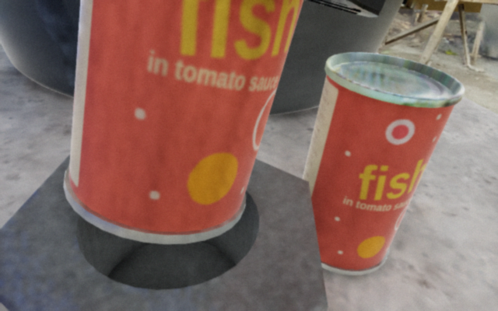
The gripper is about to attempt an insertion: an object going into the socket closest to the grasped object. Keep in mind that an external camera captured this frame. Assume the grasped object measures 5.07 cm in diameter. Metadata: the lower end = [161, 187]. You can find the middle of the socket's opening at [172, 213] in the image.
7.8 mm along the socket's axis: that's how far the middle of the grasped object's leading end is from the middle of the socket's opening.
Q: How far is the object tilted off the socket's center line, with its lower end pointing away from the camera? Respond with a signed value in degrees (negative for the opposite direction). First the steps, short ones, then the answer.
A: If it were straight, the object would be seen about 52° from end-on
It's seen about 59° from end-on
Its back end leans 59 - 52 = 7° away from the camera, so its lower end points toward the camera
Answer: -7

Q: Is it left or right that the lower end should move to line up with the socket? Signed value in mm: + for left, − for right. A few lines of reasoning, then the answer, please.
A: Lower end at [161, 187], socket at [172, 213]
Gap along the axis ≈ 7.8 mm
Pushed straight in, it lands at [161, 207]
Its miss has a component of 10.7 px left
Scale that way ≈ 3.37 px/mm
Offset = 10.7 / 3.37 = 3.2 mm
Answer: -3.2

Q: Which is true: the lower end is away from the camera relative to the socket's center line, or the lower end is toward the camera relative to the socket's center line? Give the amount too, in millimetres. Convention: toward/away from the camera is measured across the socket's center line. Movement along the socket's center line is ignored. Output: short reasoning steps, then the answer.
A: Lower end at [161, 187], socket at [172, 213]
Gap along the axis ≈ 7.8 mm
Pushed straight in, it lands at [161, 207]
Its miss has a component of 7.2 px away from the camera
Scale that way ≈ 2.21 px/mm
Offset = 7.2 / 2.21 = 3.3 mm
Answer: away, 3.3 mm

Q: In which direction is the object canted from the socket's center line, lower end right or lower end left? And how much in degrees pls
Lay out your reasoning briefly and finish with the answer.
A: Lower end at [161, 187]
50 mm back along its center line: [194, 10]
If it were straight, that would be at [152, 7]
The difference has a component of 42.6 px right
At about 4.47 px/mm, that's 42.6 / 4.47 = 9.5 mm
Its back end leans asin(9.5 / 50) = 11° that way, so its lower end points left
Answer: left, 11°
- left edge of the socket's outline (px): [77, 220]
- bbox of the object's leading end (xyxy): [64, 148, 243, 245]
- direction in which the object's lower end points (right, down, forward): [-0.26, 0.88, 0.39]
